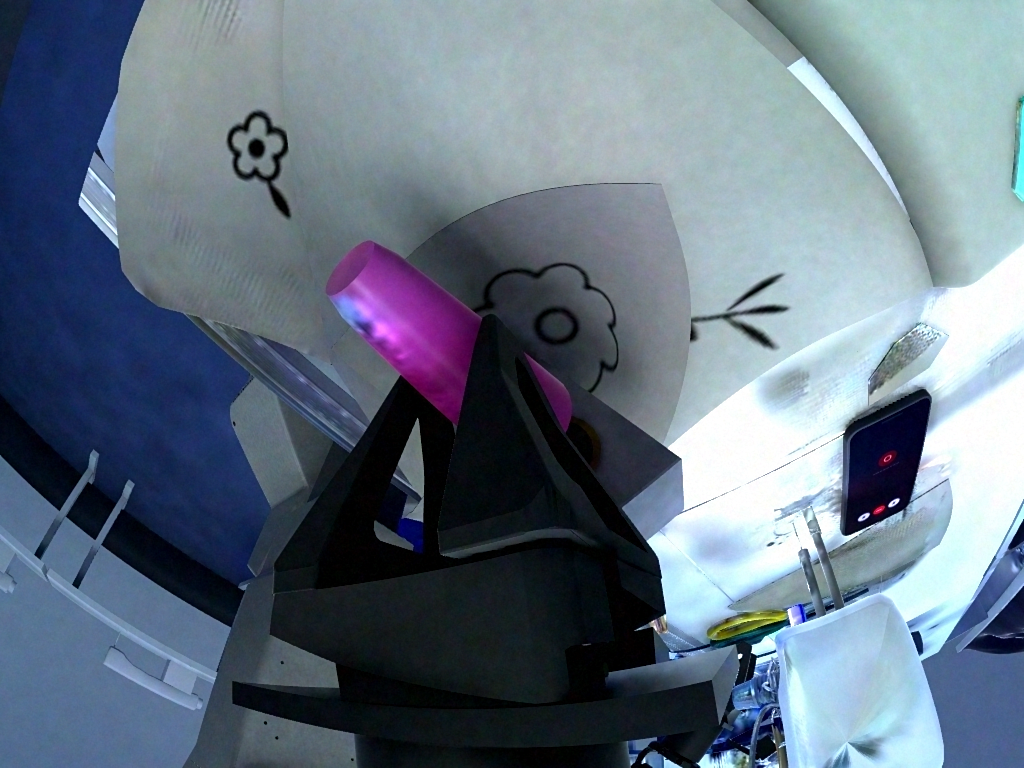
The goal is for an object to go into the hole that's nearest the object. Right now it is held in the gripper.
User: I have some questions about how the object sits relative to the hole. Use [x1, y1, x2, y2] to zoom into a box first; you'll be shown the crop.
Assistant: [280, 90, 730, 540]
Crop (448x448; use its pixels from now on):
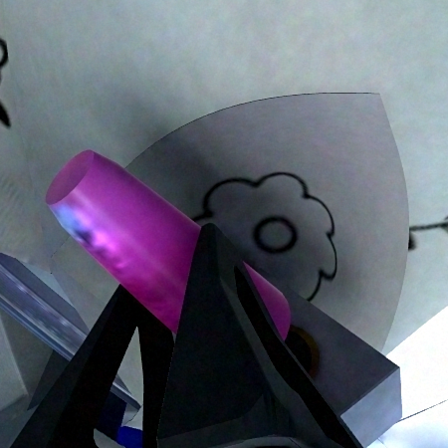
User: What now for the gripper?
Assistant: Tilt the object's back end 17° right and 12° away from the camera, pivoting on its leading end. Shift the object 0.9 mm right and 3.0 mm toward the camera. Then guide it straight in.
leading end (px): (244, 327)
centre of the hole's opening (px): (262, 364)
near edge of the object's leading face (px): (263, 365)
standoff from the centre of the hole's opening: 18.0 mm
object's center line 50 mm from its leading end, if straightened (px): (195, 209)
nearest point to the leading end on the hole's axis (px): (248, 331)
